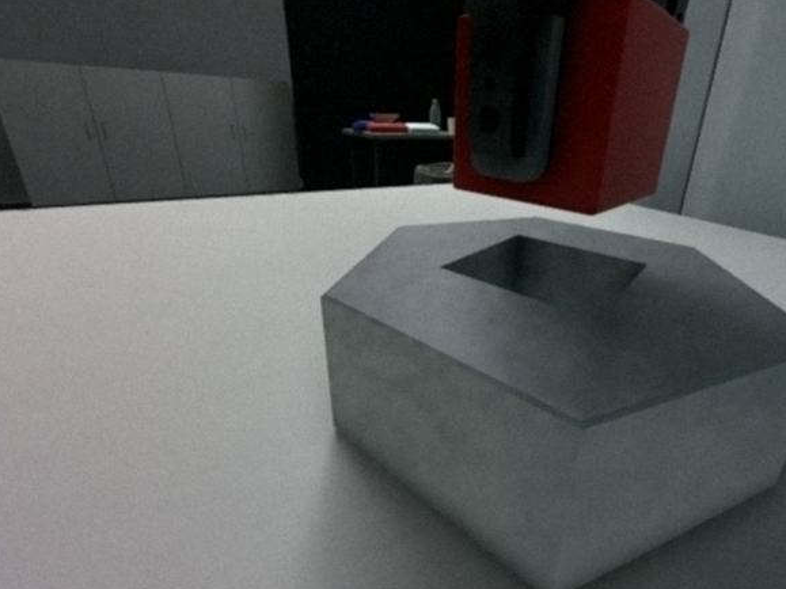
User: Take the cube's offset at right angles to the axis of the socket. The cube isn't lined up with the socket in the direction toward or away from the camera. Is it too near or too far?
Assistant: Too far

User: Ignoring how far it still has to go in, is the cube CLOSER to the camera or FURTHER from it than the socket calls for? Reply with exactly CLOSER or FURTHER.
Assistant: FURTHER
